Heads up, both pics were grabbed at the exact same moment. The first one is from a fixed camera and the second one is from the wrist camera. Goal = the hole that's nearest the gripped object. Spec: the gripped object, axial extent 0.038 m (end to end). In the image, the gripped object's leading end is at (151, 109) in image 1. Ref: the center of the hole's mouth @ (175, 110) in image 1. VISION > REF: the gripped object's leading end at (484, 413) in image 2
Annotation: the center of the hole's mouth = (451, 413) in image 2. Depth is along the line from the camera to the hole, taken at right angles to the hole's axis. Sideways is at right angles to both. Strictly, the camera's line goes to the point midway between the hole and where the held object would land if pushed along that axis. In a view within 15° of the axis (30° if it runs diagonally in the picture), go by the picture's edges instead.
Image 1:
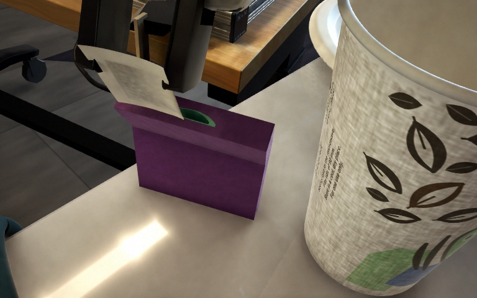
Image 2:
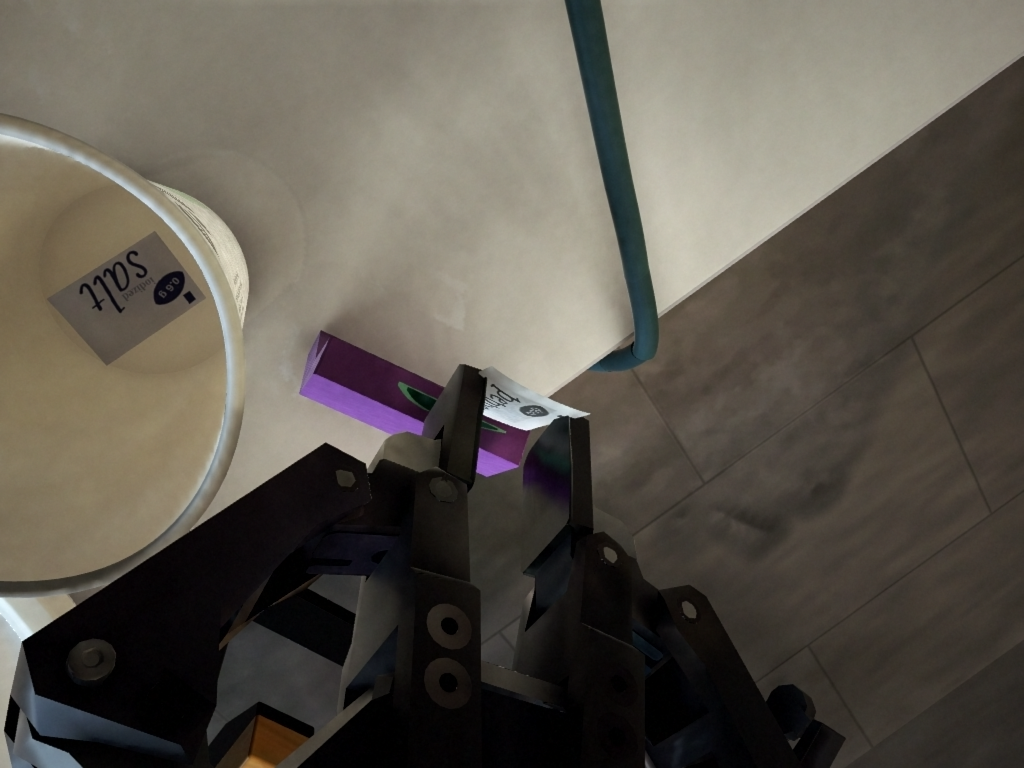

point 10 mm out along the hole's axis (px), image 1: (169, 100)
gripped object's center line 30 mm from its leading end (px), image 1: (128, 68)
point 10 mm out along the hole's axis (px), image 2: (464, 406)
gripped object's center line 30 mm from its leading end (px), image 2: (527, 397)
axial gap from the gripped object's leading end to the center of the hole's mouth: 2.6 mm
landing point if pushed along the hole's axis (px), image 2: (480, 415)
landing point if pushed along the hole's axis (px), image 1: (153, 112)
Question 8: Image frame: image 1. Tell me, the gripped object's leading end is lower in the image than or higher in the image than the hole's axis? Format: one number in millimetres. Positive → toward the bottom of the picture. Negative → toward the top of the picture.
0.7
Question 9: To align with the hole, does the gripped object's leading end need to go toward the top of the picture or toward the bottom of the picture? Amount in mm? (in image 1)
up, 0.7 mm
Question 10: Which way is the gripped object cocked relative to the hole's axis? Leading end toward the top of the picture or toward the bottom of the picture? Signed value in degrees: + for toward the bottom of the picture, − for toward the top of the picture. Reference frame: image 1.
5
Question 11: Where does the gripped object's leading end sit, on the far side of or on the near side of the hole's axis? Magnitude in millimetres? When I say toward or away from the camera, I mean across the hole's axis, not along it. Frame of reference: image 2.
far side, 7.5 mm
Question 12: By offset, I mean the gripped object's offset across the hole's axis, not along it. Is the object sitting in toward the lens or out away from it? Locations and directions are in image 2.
out
